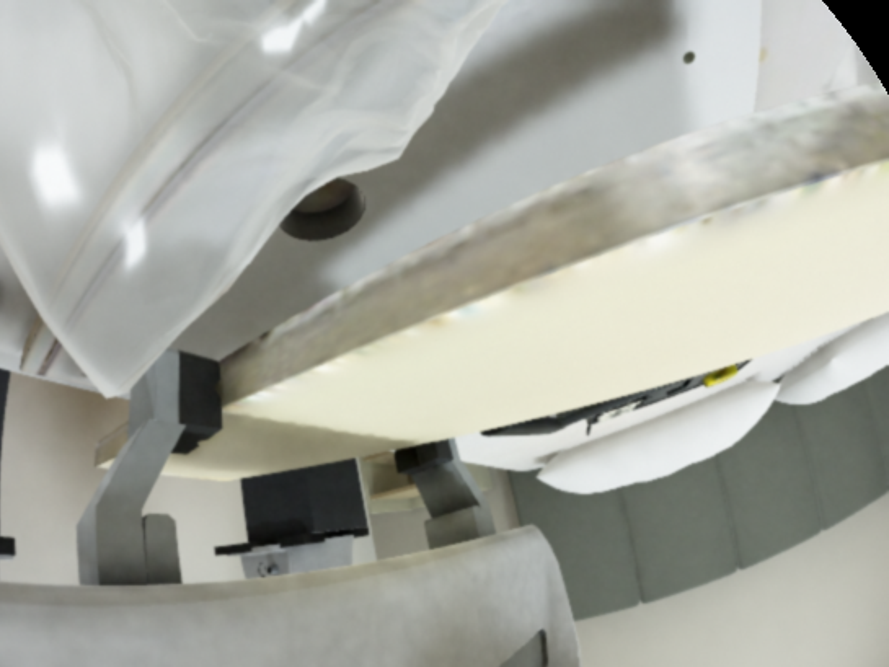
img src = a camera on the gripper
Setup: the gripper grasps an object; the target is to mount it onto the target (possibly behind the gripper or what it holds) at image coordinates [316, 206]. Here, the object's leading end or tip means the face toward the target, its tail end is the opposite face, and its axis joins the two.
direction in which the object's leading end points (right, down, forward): [-0.06, -0.95, 0.30]

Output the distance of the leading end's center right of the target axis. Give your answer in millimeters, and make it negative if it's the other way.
14.1
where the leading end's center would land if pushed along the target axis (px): (358, 197)

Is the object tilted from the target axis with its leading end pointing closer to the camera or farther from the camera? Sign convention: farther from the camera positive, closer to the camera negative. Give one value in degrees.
-2
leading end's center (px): (400, 370)
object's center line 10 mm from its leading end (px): (404, 409)
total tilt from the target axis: 7°
